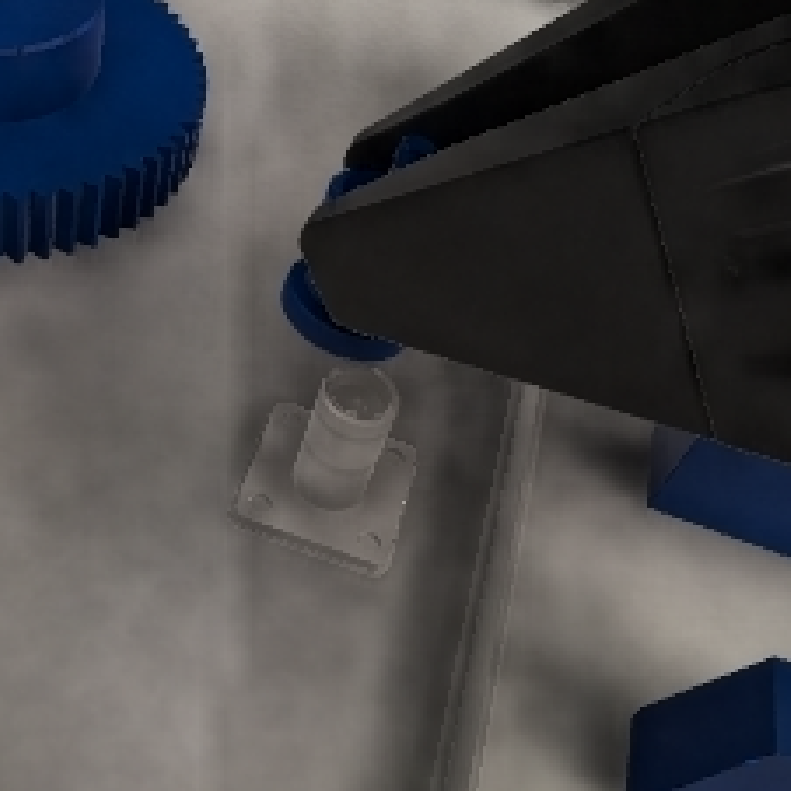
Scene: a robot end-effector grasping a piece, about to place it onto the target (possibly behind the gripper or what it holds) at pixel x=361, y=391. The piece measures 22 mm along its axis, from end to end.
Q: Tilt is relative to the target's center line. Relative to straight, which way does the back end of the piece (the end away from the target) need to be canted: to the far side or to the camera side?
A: Camera side

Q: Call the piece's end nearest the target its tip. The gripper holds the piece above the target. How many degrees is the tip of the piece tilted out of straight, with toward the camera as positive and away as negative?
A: +6.6°

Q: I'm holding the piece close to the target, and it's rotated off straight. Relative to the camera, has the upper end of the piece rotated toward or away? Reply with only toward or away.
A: away

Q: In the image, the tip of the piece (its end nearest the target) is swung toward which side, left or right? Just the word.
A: left

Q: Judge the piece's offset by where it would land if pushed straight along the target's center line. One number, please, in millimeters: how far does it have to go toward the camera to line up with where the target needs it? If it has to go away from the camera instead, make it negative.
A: +6.1 mm

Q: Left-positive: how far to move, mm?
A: -4.2 mm
